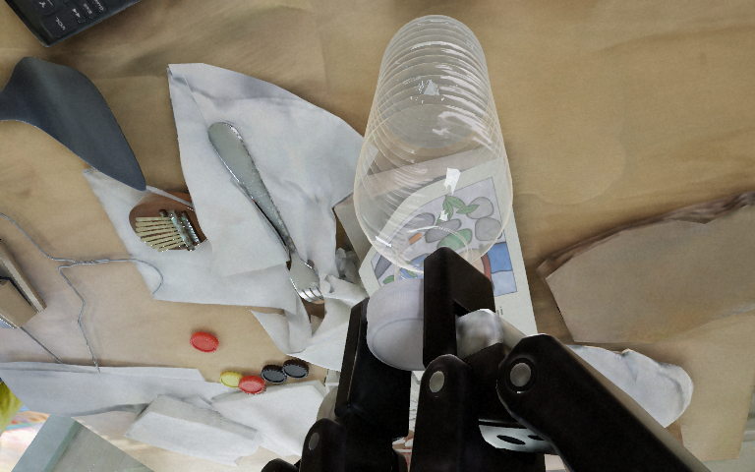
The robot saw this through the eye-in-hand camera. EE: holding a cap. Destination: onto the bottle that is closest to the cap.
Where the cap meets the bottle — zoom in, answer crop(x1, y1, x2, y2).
crop(330, 180, 550, 400)
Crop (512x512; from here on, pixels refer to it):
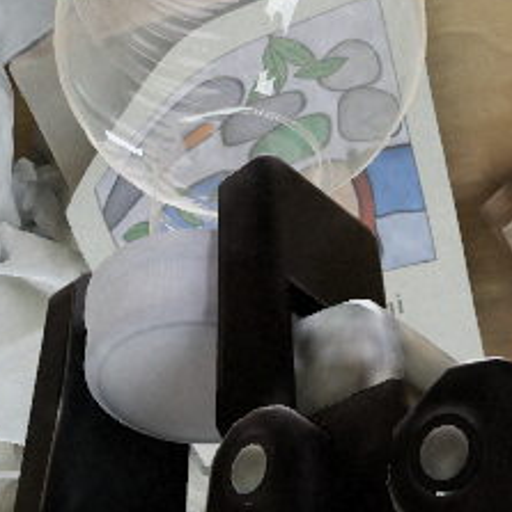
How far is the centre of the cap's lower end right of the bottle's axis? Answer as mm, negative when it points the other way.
-4.4
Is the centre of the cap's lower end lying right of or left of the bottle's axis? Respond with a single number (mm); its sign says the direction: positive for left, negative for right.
4.4
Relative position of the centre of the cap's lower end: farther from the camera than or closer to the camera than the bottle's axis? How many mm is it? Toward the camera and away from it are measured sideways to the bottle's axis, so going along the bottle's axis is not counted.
closer, 2.8 mm
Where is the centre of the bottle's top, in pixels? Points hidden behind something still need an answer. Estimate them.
(236, 187)
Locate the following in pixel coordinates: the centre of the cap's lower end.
(199, 305)
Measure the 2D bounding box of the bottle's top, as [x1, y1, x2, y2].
[140, 114, 333, 252]
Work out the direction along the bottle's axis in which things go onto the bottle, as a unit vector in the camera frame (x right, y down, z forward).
[0.10, -0.65, 0.75]
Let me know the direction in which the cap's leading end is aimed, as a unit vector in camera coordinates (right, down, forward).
[0.08, -0.66, 0.75]
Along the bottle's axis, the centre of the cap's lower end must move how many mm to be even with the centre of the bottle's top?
24.4 mm
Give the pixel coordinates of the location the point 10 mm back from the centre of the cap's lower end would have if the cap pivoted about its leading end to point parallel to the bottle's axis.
(196, 370)
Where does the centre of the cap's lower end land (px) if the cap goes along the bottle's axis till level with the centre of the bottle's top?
(205, 172)
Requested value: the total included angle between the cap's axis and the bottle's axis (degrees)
1°
